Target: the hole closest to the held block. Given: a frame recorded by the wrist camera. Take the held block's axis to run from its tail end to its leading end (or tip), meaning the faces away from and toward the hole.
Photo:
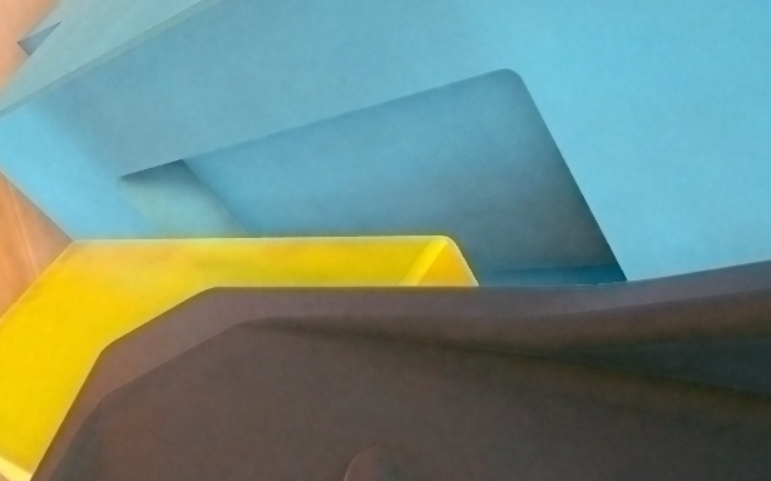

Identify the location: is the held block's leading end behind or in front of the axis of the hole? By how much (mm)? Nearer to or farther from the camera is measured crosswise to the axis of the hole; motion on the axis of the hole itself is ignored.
0.6 mm in front
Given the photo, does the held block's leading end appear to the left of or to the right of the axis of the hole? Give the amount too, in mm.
0.6 mm right
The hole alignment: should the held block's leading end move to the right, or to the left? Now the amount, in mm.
0.6 mm left
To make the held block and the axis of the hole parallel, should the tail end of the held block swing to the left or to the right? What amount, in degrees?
5° right
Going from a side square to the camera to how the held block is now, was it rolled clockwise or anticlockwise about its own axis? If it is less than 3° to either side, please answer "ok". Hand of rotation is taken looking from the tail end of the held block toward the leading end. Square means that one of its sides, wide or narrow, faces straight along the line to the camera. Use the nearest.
clockwise
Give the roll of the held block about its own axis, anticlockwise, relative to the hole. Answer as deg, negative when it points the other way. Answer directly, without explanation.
-2
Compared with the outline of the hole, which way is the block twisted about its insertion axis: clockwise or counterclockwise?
It's twisted clockwise.
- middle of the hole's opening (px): [338, 247]
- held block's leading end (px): [288, 334]
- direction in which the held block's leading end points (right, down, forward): [0.56, -0.76, 0.33]
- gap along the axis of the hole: 12.4 mm
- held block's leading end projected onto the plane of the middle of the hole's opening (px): [343, 248]
